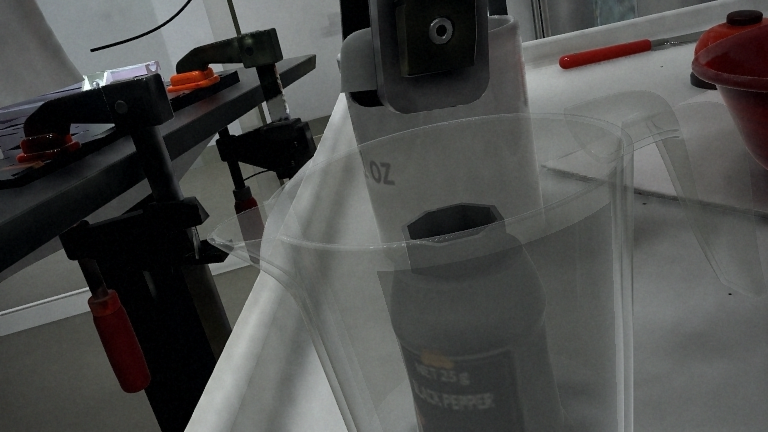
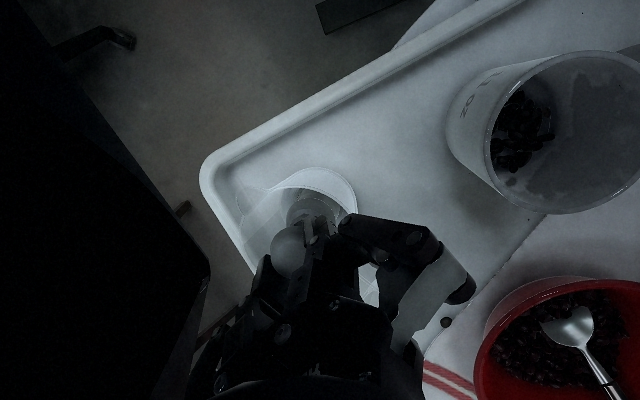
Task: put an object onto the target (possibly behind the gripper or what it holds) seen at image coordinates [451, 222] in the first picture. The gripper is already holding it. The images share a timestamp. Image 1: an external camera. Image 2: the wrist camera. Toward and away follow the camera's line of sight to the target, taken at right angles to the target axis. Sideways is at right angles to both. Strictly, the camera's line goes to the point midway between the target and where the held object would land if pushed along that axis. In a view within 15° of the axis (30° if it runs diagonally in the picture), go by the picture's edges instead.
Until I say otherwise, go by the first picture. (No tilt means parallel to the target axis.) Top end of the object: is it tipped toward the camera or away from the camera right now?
away
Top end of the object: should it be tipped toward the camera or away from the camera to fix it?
toward
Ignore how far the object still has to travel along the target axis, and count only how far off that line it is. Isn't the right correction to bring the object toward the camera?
Yes
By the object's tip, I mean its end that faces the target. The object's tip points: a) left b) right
a
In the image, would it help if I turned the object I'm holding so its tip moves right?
Yes
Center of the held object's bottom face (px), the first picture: (409,85)
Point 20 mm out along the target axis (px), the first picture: (435,142)
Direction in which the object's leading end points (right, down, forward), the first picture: [0.10, 0.98, 0.19]
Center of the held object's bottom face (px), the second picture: (296,249)
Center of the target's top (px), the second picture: (305,234)
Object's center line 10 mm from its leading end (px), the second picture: (295,258)
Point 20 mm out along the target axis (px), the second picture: (299,246)
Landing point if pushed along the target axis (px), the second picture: (306,228)
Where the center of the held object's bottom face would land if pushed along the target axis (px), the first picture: (436,221)
